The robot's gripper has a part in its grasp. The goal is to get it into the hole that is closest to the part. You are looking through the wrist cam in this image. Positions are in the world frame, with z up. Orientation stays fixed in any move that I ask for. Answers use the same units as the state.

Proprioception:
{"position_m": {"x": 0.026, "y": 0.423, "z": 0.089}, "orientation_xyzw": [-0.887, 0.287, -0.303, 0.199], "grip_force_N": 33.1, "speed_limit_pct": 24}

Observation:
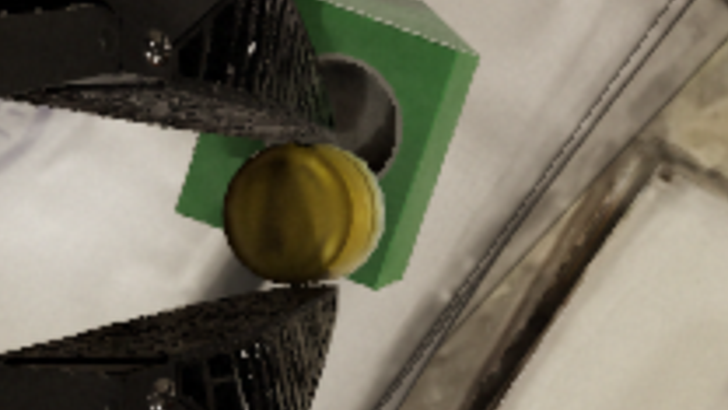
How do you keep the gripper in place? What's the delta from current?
{"x": 0.000, "y": 0.000, "z": 0.000}
